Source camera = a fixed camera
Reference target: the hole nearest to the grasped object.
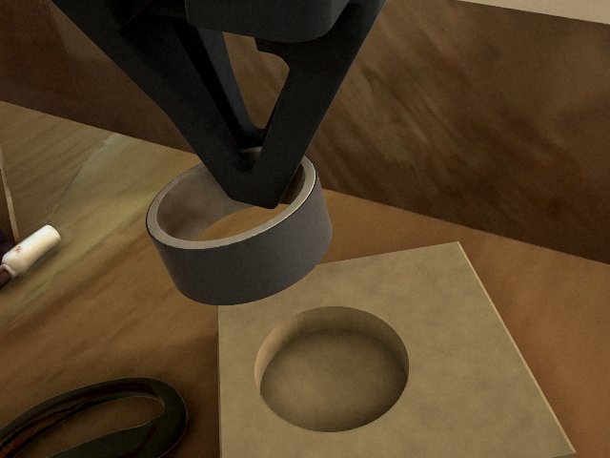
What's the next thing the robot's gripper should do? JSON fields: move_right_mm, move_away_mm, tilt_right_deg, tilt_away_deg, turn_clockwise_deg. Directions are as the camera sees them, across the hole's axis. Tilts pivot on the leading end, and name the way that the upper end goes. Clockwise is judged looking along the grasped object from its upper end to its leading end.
{"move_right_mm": 17.1, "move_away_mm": -12.3, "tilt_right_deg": 8, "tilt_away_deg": -3, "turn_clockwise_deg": 0}
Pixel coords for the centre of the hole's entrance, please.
(331, 362)
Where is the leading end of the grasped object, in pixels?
(251, 246)
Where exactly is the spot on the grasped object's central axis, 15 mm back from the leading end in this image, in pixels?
(233, 201)
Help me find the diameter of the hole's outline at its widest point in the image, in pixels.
155 px
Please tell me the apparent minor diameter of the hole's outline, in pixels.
125 px
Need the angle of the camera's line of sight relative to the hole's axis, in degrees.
38°
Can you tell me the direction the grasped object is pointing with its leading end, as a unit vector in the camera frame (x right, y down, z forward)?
[0.24, 0.78, 0.58]
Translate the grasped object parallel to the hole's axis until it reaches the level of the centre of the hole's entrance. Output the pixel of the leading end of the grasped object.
(269, 340)
